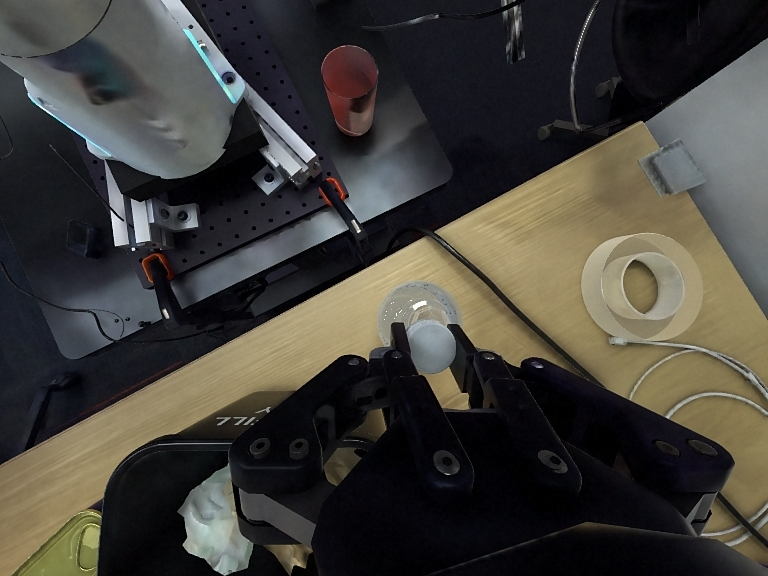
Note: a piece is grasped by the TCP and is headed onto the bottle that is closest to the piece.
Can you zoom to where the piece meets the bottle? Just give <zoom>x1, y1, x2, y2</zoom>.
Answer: <zoom>360, 280, 480, 400</zoom>
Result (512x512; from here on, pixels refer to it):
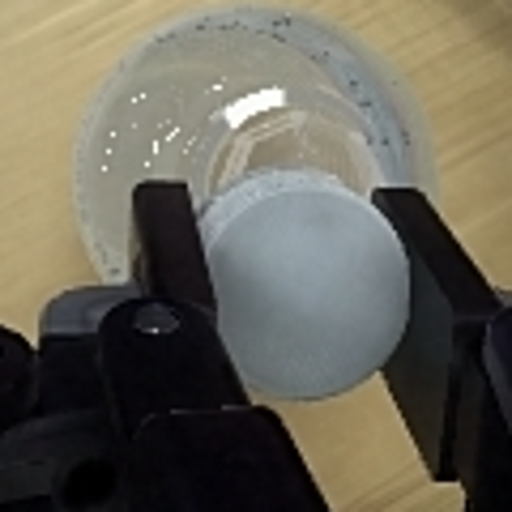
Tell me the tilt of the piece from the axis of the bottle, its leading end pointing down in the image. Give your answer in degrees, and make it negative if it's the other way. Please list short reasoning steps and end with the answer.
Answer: Leading end at [284, 273]
10 mm back along its center line: [300, 288]
If it were straight, that would be at [299, 283]
The difference has a component of 5.9 px down in the image
At about 8.2 px/mm, that's 5.9 / 8.2 = 0.7 mm
Its tail end leans asin(0.7 / 10) = 4° that way, so its leading end points up in the image
Answer: -4
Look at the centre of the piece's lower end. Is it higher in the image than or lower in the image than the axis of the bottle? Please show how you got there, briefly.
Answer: Leading end at [284, 273], bottle at [307, 194]
Gap along the axis ≈ 8.3 mm
Pushed straight on, it lands at [274, 266]
Its miss has a component of 71.1 px down in the image
Scale that way ≈ 7.26 px/mm
Offset = 71.1 / 7.26 = 9.8 mm
Answer: lower
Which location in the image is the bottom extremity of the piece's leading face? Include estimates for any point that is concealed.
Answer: [284, 382]
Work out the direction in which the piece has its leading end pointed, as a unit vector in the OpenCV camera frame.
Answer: [-0.04, 0.00, 1.00]
